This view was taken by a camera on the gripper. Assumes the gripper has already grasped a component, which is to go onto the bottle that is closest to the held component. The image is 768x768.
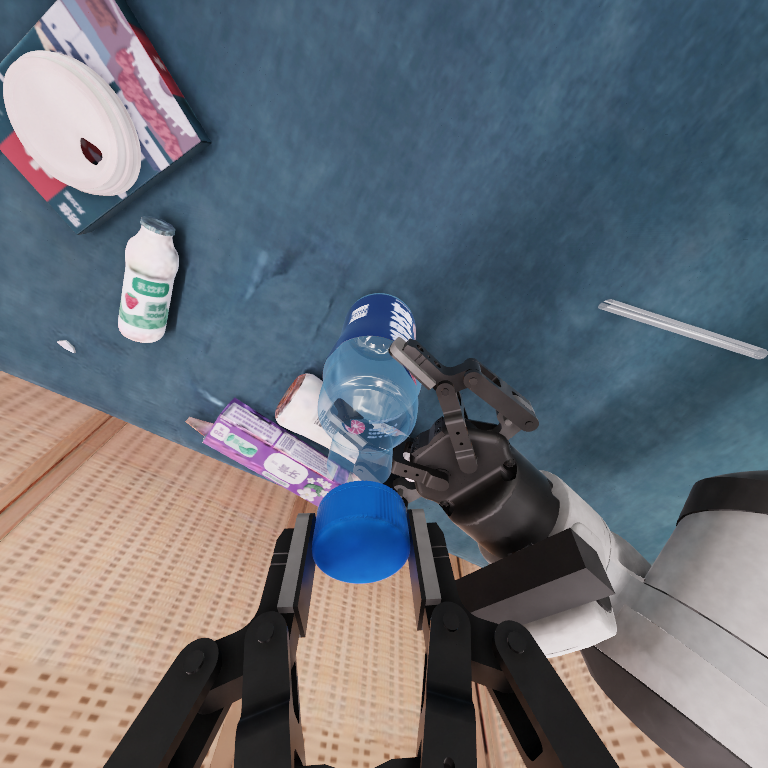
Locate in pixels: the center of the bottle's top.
[358, 468]
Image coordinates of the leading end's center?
[362, 514]
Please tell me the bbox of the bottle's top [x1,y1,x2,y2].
[326, 444, 391, 489]
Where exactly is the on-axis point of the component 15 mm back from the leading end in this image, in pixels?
[361, 542]
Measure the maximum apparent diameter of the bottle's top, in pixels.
65 px
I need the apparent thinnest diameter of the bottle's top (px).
44 px
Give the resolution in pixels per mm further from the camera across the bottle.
1.3
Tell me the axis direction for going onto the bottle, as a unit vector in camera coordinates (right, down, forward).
[0.05, -0.55, 0.83]
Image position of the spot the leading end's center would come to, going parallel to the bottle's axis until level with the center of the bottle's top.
[366, 472]
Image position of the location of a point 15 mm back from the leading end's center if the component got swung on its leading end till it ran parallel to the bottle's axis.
[358, 546]
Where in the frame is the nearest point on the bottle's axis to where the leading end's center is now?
[352, 509]
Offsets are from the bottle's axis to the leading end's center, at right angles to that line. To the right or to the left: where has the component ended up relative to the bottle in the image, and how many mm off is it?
To the right, 4 mm
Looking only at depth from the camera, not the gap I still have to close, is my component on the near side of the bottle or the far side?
It's on the far side.
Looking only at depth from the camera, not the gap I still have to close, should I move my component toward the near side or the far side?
Toward the near side.
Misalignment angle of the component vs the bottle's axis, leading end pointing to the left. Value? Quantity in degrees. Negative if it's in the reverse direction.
4
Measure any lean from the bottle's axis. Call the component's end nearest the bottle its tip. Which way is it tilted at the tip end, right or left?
left
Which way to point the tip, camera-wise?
Toward the camera.
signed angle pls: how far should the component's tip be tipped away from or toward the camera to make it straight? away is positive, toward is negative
-9°
